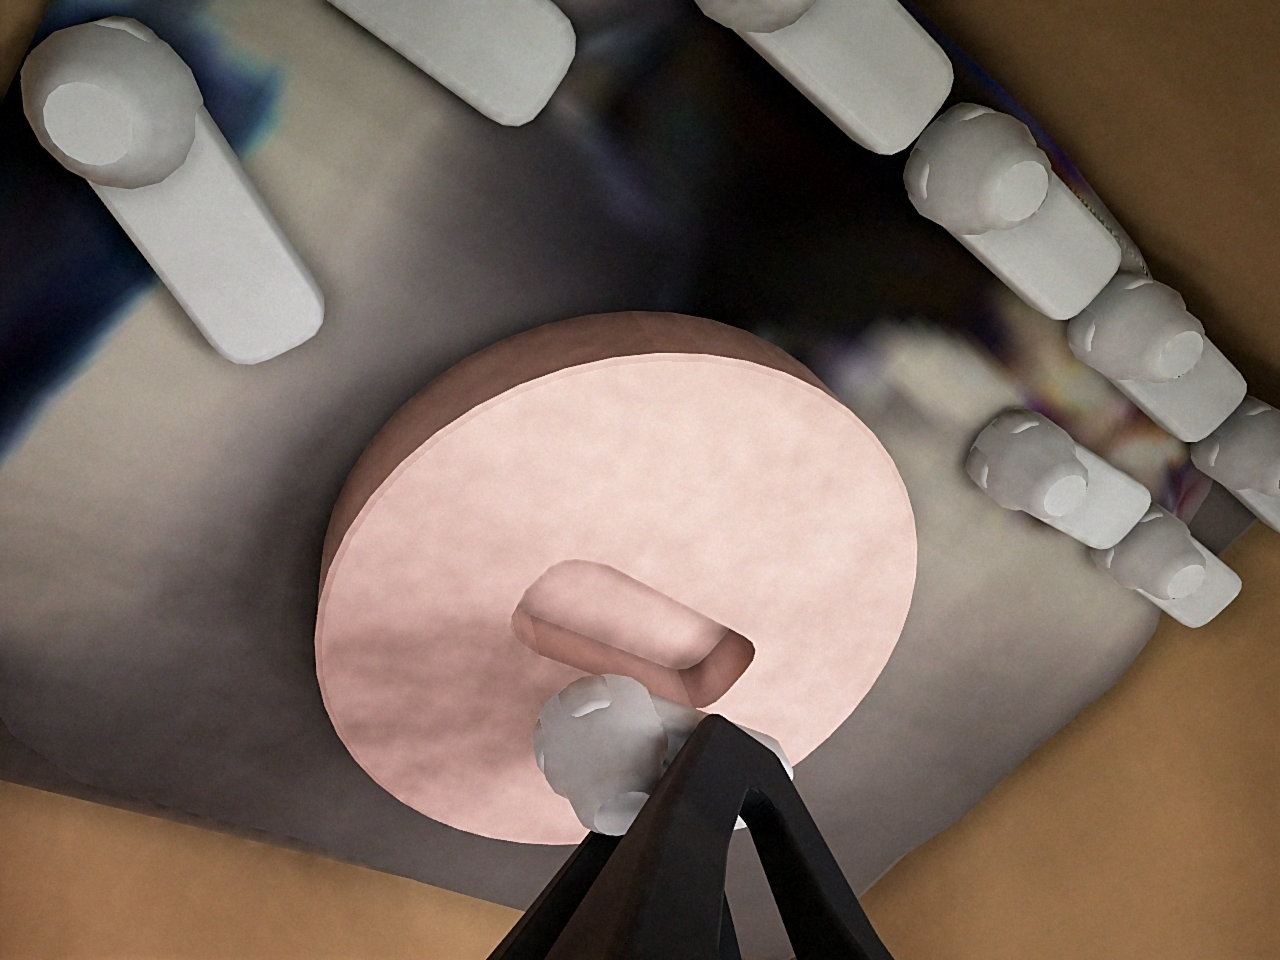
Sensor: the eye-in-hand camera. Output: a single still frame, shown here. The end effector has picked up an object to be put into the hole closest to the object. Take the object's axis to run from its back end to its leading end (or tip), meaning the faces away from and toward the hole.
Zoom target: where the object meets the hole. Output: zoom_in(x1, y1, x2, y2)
zoom_in(420, 360, 890, 830)
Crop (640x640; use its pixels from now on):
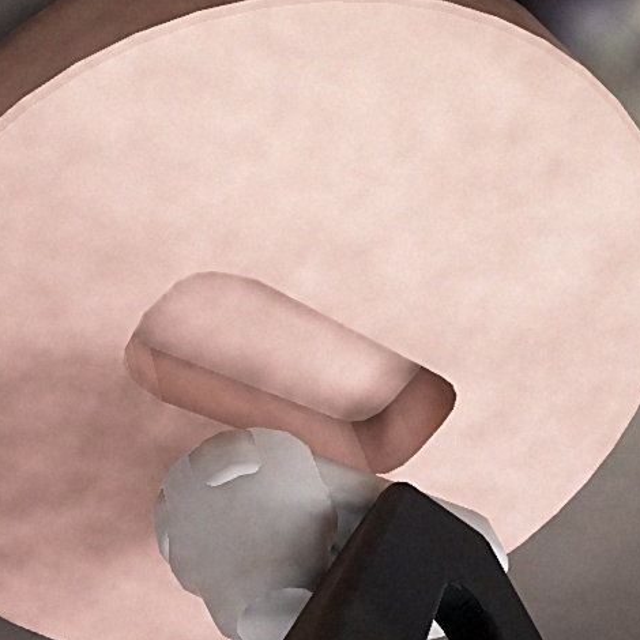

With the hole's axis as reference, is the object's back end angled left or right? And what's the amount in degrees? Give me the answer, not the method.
1° right

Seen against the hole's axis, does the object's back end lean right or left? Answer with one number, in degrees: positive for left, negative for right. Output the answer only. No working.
-1

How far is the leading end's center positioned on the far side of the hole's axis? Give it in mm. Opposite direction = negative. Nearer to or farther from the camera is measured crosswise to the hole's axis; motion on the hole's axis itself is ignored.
+3.4

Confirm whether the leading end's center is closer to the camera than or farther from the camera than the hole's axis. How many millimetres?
3.4 mm farther

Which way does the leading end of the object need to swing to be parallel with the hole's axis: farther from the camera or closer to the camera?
Farther

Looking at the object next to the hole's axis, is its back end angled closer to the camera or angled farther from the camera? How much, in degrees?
2° farther

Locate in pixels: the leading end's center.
[326, 513]

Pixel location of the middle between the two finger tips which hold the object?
[384, 554]

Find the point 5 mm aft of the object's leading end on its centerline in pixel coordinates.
[339, 545]

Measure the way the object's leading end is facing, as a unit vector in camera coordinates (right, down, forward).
[-0.27, -0.51, 0.81]

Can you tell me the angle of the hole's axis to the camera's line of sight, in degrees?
43

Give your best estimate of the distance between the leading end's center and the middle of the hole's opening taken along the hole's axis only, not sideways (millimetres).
20.0

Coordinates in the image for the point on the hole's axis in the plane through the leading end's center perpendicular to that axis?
[337, 488]

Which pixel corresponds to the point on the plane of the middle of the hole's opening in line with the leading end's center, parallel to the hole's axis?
[287, 403]

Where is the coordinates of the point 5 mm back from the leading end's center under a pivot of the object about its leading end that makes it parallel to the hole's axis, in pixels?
[338, 545]

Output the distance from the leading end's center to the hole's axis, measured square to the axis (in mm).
4.0
